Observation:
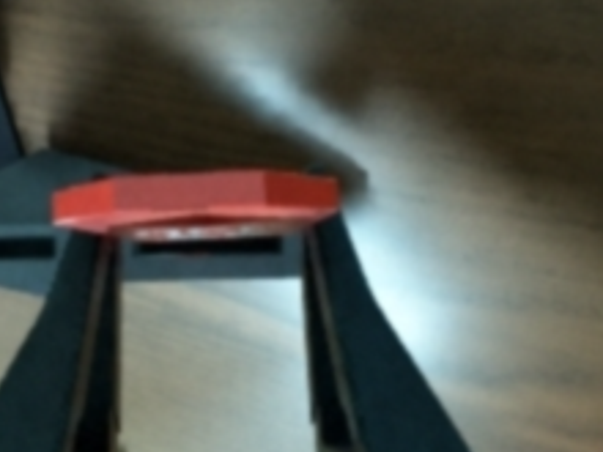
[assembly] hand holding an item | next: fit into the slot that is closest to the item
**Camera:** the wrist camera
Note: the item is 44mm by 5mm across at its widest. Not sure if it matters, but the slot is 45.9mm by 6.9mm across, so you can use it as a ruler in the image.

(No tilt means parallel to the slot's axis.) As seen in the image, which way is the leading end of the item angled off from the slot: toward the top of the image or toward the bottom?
bottom
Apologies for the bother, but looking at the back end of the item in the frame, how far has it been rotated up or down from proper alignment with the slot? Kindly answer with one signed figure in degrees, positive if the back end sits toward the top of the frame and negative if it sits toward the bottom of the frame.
+3.0°
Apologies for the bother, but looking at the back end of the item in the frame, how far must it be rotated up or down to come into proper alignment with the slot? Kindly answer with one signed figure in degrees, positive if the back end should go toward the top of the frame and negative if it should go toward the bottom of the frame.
-3.0°
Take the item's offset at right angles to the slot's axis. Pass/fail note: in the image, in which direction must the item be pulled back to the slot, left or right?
Left
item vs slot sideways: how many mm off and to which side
2.7 mm, right
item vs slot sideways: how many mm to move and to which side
2.7 mm, left
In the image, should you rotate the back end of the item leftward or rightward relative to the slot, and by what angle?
Rightward, 2.5°
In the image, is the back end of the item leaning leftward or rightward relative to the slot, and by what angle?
Leftward, 2.5°
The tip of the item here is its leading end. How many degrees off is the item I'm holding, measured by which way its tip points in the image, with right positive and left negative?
2.5°
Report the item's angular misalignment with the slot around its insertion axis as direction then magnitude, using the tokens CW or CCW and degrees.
CCW 1.7
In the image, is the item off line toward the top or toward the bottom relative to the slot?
Toward the top
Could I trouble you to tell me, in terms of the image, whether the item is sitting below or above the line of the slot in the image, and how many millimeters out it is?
Above, 4.7 mm
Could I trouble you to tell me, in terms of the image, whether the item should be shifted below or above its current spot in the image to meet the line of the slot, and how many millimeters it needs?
Below, 4.7 mm
